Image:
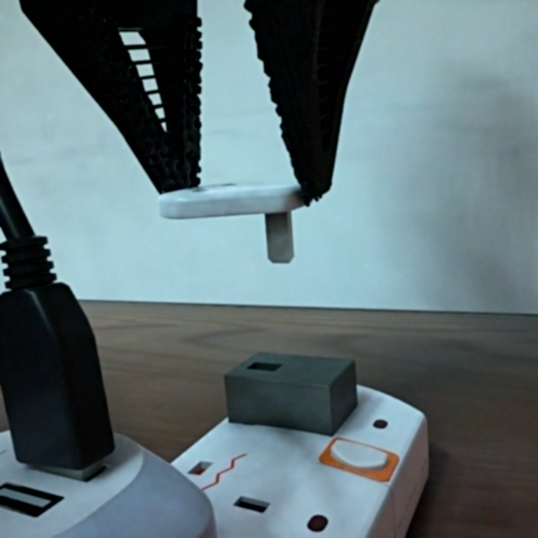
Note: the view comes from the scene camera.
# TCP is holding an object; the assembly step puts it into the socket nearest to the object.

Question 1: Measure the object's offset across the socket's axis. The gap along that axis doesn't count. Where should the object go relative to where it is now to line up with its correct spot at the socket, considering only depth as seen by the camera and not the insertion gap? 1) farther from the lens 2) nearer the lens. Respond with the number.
2
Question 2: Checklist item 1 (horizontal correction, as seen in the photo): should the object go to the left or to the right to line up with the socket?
Left
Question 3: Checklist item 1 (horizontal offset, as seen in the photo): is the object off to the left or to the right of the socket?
Right
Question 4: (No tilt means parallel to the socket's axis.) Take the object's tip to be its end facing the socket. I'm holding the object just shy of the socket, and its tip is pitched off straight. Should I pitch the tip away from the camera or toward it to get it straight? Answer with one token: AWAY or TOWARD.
TOWARD
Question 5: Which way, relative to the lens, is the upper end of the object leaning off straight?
Toward the lens
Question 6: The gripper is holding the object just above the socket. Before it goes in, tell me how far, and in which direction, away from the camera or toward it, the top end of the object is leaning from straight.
3 degrees, toward the camera
